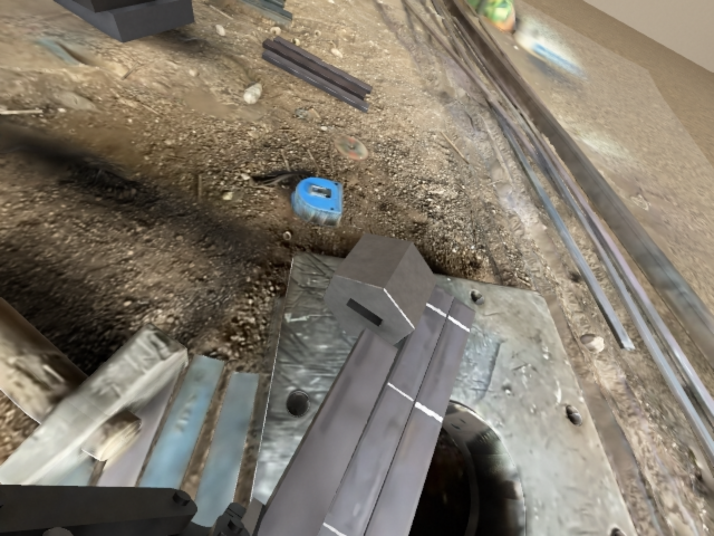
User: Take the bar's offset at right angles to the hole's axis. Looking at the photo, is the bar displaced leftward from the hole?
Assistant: No
